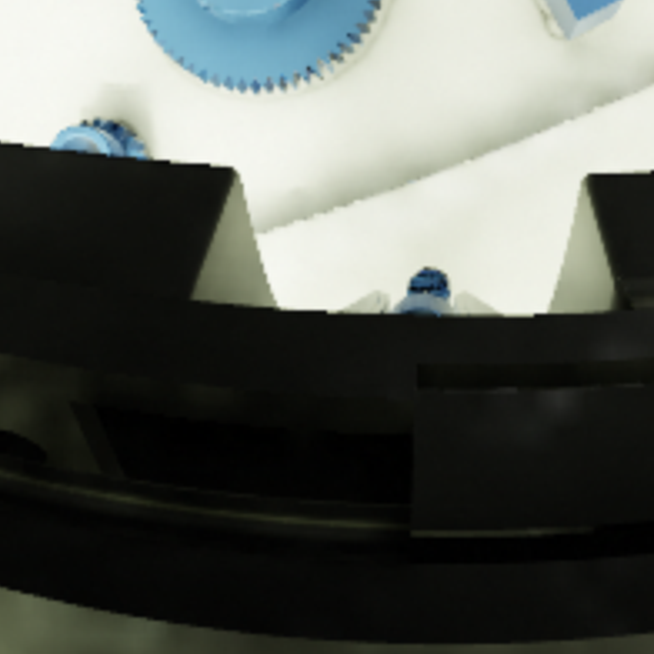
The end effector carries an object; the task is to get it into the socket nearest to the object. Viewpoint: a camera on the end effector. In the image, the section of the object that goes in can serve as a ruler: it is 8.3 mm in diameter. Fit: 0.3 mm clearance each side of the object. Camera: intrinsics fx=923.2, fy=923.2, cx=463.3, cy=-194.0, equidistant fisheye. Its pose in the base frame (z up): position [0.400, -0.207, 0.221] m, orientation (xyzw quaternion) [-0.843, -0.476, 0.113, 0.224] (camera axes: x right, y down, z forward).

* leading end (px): [429, 287]
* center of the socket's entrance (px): [429, 287]
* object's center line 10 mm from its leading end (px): [426, 304]
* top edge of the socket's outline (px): [429, 267]
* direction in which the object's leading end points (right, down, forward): [0.01, 0.18, 0.98]
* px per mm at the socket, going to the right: 4.8
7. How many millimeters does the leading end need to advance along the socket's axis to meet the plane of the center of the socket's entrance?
Unclear from nearly end-on: probably 2 to 23 mm. A look from the side would settle it.
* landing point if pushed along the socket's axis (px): [429, 287]
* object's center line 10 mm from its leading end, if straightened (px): [428, 288]
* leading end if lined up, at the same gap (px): [428, 288]
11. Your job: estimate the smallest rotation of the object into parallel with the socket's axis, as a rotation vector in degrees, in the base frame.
[-11, -15, 0]
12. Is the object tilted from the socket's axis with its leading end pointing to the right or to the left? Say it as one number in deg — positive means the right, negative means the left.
2
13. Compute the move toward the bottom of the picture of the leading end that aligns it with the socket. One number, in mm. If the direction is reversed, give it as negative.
0.2
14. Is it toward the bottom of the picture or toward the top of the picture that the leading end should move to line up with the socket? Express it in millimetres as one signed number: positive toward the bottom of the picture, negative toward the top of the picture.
0.2
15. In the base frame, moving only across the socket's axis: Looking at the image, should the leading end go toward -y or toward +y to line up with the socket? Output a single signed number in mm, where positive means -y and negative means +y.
0.1
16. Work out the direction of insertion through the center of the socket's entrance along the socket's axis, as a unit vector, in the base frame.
[0.00, 0.00, -1.00]
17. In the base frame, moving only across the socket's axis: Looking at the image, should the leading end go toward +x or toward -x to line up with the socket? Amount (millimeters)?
+x, 0.1 mm
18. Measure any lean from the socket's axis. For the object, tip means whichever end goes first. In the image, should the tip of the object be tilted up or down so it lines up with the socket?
down
